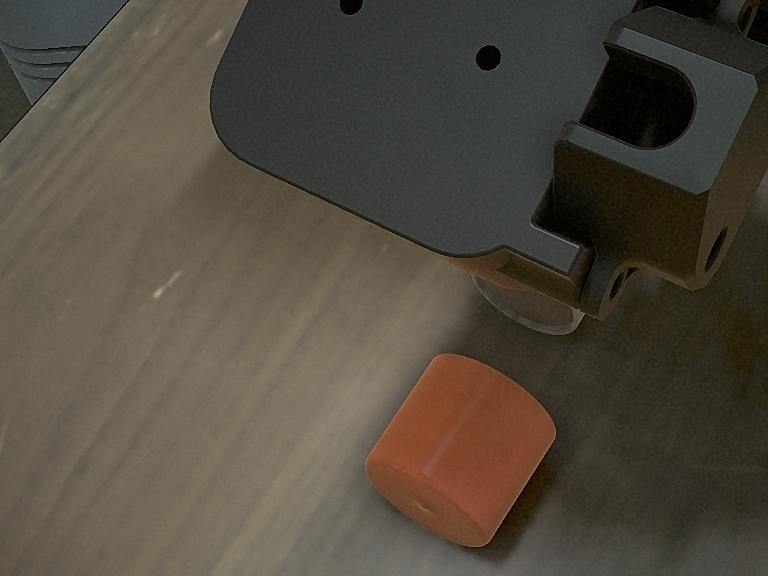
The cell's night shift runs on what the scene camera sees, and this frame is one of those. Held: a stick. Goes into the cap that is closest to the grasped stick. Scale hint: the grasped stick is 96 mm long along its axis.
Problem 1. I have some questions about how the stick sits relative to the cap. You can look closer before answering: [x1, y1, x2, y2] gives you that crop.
[320, 210, 610, 500]
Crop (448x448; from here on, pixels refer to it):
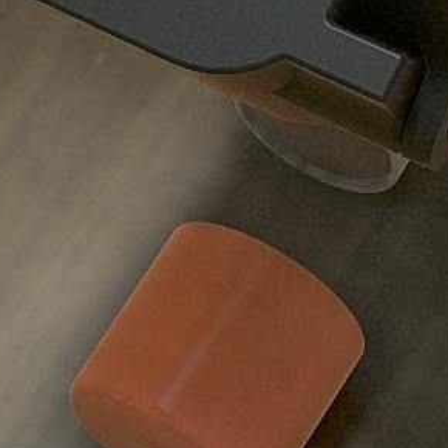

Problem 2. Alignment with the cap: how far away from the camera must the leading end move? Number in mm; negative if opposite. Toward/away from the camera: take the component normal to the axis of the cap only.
-3

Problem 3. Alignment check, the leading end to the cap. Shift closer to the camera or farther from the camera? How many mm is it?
closer, 3 mm
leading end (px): (313, 132)
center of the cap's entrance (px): (267, 292)
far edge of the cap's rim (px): (246, 322)
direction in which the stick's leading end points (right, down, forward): [-0.53, 0.75, -0.38]
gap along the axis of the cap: 23 mm
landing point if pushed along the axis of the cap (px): (219, 271)
